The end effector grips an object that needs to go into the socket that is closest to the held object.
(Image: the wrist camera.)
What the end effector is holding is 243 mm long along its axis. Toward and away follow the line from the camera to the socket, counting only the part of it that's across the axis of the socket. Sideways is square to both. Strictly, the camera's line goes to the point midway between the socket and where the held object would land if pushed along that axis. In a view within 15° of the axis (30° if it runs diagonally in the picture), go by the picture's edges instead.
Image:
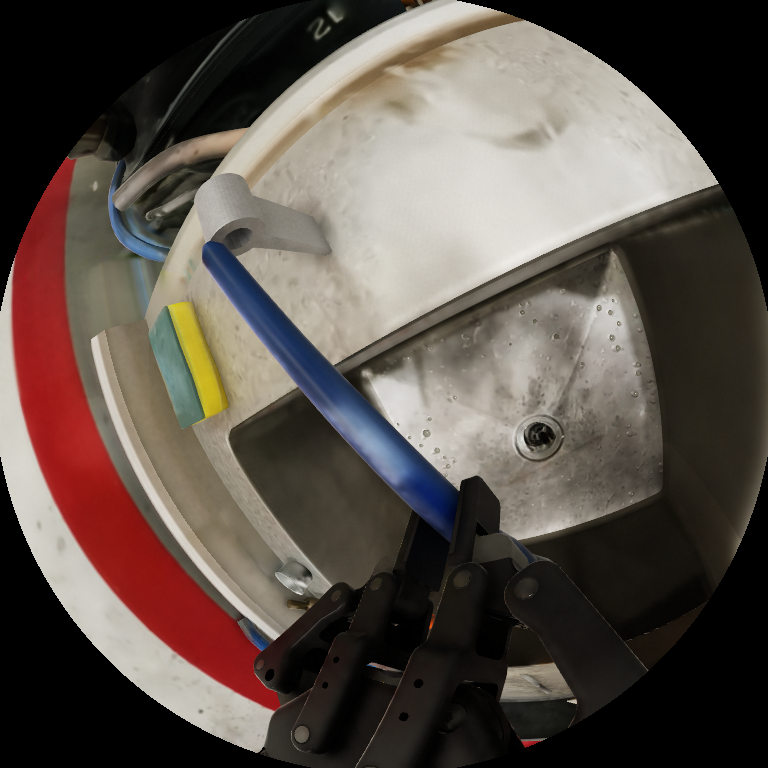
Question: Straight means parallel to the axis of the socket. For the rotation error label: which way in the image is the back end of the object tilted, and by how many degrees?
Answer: Right, 14°
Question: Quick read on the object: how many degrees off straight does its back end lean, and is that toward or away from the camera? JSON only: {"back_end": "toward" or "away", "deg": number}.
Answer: {"back_end": "away", "deg": 2}
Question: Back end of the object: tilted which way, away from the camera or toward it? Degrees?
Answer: Away from the camera, 2°
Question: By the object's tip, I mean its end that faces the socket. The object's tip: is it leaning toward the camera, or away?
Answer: toward
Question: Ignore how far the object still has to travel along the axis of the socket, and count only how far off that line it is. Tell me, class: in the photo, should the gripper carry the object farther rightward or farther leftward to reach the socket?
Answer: It should carry it farther rightward.
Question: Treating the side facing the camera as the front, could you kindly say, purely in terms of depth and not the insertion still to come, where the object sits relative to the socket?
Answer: In front of it
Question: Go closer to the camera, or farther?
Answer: Farther.
